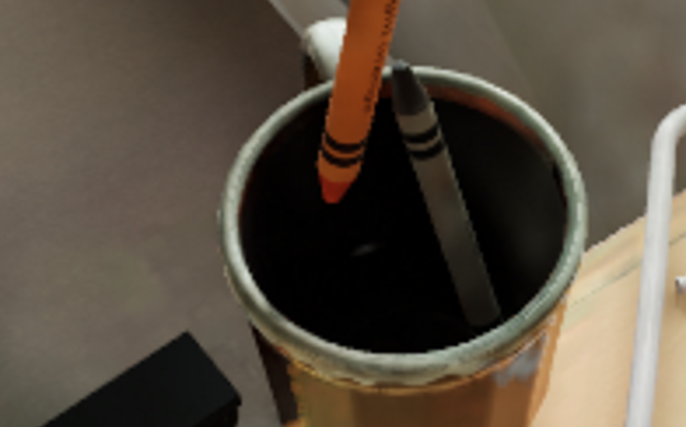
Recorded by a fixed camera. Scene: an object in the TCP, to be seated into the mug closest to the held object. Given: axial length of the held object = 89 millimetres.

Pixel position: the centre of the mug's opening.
[403, 204]
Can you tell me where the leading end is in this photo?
[331, 197]
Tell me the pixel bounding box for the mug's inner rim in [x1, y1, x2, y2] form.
[234, 77, 570, 353]
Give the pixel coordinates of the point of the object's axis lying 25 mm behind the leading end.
[348, 122]
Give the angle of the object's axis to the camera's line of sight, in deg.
35
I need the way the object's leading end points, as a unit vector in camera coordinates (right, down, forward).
[-0.22, 0.61, 0.76]
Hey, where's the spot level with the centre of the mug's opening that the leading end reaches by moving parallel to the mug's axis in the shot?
[332, 200]
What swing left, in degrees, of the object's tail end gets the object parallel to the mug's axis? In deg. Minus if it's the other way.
10
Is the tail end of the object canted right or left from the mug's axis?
right
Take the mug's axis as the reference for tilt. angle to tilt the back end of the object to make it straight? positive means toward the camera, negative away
-2°
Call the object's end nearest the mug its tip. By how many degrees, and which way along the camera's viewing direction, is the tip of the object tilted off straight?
2° away from the camera
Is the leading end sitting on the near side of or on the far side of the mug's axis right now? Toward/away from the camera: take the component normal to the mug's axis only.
far side
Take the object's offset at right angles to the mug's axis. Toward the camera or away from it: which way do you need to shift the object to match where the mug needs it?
Toward
